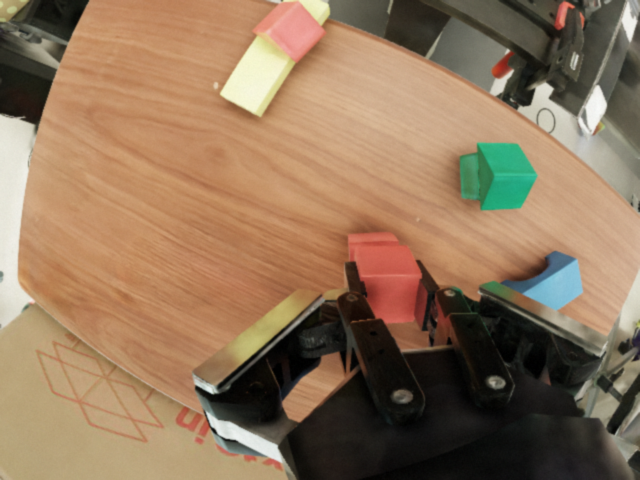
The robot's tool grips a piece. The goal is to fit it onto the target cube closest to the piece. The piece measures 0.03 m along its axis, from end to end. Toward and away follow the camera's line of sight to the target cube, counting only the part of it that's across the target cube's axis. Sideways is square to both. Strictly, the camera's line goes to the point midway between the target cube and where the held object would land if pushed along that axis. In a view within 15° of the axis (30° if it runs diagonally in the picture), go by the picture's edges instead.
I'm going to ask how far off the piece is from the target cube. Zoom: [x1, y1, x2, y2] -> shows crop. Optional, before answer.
[320, 220, 430, 330]
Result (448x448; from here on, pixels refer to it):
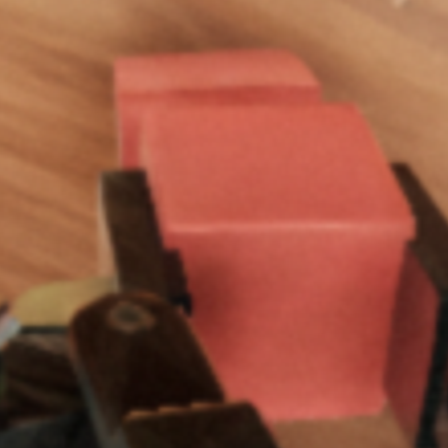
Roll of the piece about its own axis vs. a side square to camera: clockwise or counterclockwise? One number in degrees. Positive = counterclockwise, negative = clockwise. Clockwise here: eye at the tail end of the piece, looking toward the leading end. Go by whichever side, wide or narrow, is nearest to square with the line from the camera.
-19
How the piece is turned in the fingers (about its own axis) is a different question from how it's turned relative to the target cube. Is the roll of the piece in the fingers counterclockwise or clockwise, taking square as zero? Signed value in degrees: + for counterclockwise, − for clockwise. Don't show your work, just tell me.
0
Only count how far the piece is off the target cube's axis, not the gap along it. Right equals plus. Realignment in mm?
-2.0 mm
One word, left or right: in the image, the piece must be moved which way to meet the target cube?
left
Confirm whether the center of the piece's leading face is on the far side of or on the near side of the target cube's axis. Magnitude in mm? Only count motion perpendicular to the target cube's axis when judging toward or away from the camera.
Near side, 0.1 mm
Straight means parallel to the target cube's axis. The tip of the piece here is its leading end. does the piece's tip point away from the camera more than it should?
no
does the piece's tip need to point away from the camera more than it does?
yes
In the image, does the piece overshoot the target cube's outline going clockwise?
Yes.
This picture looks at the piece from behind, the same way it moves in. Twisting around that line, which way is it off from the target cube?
Clockwise.
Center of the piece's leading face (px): (243, 196)
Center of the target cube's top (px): (224, 189)
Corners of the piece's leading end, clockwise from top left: (140, 104), (356, 100), (334, 279), (133, 285)
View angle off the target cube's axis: 16 degrees
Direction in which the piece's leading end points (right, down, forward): [0.00, -0.43, 0.90]
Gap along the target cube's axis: 6.9 mm
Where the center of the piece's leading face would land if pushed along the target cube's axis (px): (237, 183)
